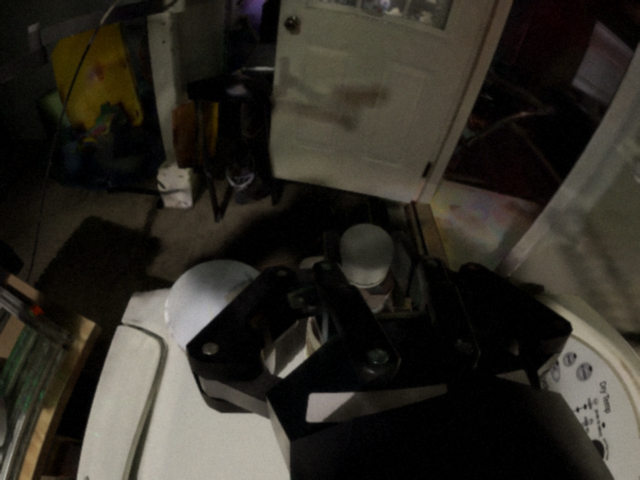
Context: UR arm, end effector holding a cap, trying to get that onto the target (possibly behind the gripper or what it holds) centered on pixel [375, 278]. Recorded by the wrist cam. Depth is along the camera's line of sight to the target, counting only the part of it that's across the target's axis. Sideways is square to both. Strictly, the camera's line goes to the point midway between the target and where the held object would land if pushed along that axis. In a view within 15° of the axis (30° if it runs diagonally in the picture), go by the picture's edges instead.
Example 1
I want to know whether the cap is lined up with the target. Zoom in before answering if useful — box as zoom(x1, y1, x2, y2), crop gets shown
zoom(320, 210, 450, 340)
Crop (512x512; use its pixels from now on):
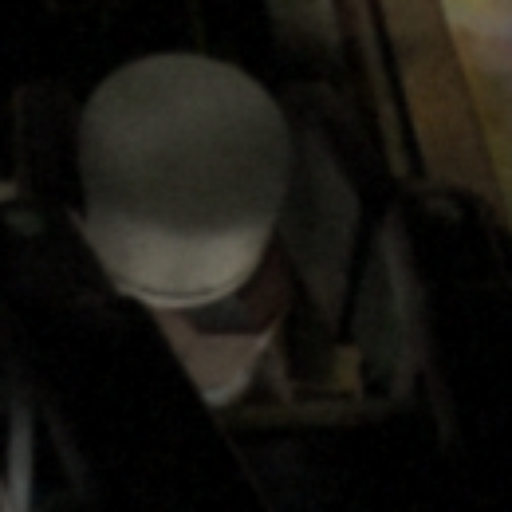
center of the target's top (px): (219, 268)
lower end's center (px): (167, 212)
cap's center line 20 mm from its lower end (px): (191, 141)
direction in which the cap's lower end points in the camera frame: [-0.04, 0.54, 0.84]
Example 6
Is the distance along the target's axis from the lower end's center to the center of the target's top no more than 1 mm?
no
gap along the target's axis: 10 mm
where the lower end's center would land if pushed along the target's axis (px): (152, 250)
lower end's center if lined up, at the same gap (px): (237, 231)
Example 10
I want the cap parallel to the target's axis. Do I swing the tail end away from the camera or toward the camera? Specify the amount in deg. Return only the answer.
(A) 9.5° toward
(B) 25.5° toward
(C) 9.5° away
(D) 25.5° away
C
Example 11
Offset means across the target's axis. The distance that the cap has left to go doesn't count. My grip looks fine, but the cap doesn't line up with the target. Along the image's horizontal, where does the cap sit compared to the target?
To the left of it.
